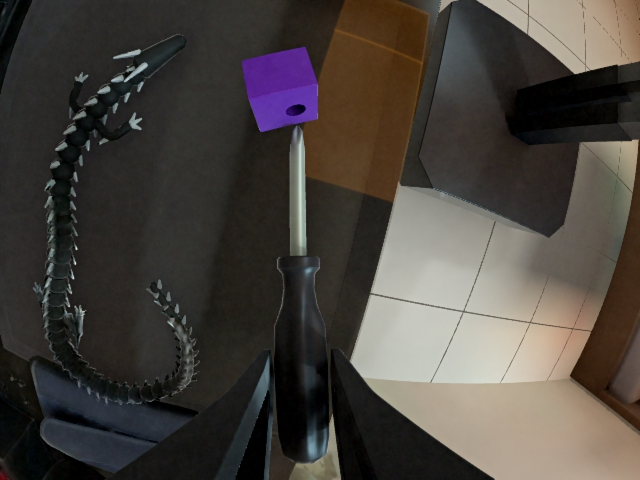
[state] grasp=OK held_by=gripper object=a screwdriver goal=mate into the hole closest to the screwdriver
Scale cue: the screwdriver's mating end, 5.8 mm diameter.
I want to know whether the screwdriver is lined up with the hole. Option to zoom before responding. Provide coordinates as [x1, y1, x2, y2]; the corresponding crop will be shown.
[220, 40, 350, 170]
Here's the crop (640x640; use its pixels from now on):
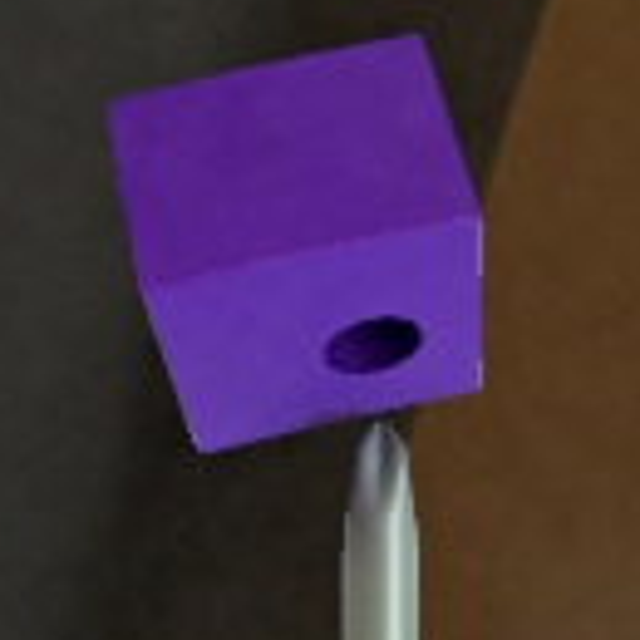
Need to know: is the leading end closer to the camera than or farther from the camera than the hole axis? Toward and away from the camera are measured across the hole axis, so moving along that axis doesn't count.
farther
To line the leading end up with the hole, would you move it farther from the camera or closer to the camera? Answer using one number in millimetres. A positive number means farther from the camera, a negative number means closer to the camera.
-8.6
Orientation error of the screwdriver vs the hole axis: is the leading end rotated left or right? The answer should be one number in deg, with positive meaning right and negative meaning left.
13
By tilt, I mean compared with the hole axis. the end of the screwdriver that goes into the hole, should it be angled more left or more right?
left
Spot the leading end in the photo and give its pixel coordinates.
(381, 425)
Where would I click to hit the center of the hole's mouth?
(372, 346)
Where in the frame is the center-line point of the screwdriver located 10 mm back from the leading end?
(380, 533)
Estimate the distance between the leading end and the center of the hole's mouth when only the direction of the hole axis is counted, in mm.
2.2
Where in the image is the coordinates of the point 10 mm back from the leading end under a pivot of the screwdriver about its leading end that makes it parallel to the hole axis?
(408, 530)
